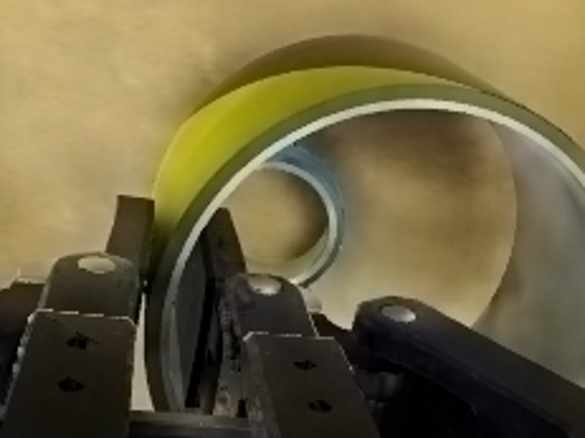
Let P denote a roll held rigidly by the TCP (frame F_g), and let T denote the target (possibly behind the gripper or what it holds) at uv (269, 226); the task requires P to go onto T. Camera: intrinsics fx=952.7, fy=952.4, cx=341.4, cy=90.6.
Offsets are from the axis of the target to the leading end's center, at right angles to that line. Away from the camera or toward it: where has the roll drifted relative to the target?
Toward it
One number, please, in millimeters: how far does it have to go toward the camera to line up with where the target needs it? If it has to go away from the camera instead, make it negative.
-5 mm
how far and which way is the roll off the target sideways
18 mm right
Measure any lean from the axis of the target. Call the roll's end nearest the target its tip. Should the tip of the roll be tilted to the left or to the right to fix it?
The tip should be tilted to the right.
